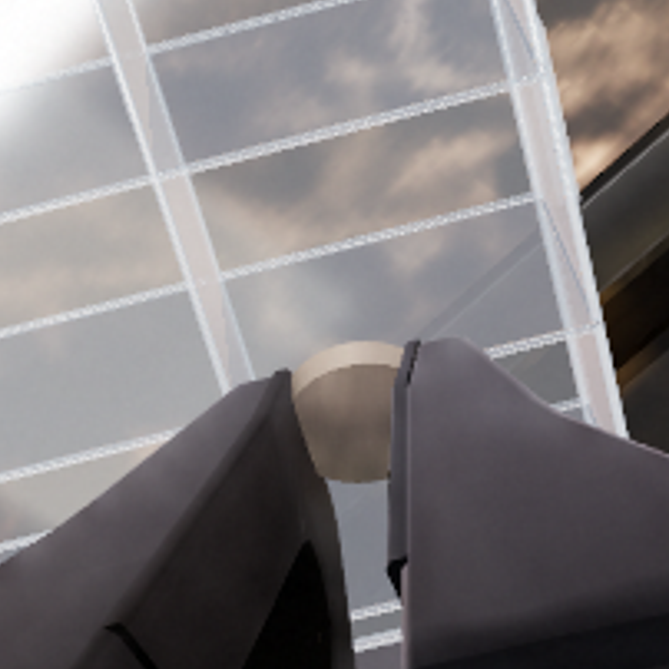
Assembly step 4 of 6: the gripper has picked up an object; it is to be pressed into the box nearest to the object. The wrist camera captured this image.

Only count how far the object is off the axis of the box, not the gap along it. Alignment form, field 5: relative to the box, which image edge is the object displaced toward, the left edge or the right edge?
Left edge

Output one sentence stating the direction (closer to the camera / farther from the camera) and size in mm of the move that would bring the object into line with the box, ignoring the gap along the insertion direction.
Move it 4.8 mm closer to the camera.

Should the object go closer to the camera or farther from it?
Closer
